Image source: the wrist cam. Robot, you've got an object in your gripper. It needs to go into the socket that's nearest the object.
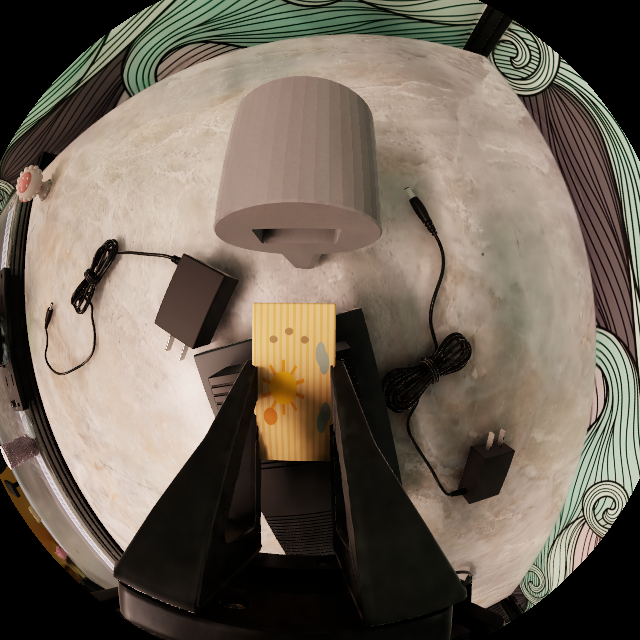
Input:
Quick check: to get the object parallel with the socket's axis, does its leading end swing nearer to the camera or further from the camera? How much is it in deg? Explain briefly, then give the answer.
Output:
Leading end at (295, 304)
50 mm back along its center line: (295, 433)
If it were straight, that would be at (295, 430)
The difference has a component of 3.2 px nearer to the camera
At about 1.15 px/mm, that's 3.2 / 1.15 = 2.8 mm
Its rear end leans asin(2.8 / 50) = 3° that way, so its leading end points further from the camera
Answer: 3 deg nearer
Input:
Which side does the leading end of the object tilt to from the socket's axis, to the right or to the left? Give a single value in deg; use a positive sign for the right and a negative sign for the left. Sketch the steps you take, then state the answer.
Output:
Leading end at (295, 304)
50 mm back along its center line: (295, 433)
If it were straight, that would be at (295, 430)
The difference has a component of 0.1 px to the left
At about 2.52 px/mm, that's 0.1 / 2.52 = 0.0 mm
Its rear end leans asin(0.0 / 50) = 0° that way
Answer: 0
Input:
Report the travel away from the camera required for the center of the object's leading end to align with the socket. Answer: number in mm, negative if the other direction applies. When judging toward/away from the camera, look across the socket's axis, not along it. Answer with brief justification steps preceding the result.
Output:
Leading end at (295, 304), socket at (297, 236)
Gap along the axis ≈ 24.5 mm
Pushed straight in, it lands at (297, 240)
Its miss has a component of 3.6 px further from the camera
Scale that way ≈ 0.77 px/mm
Offset = 3.6 / 0.77 = 4.7 mm
Answer: -4.7
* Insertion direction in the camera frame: [0.02, -1.00, -0.04]
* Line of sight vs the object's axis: 85 deg
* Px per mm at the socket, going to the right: 2.8
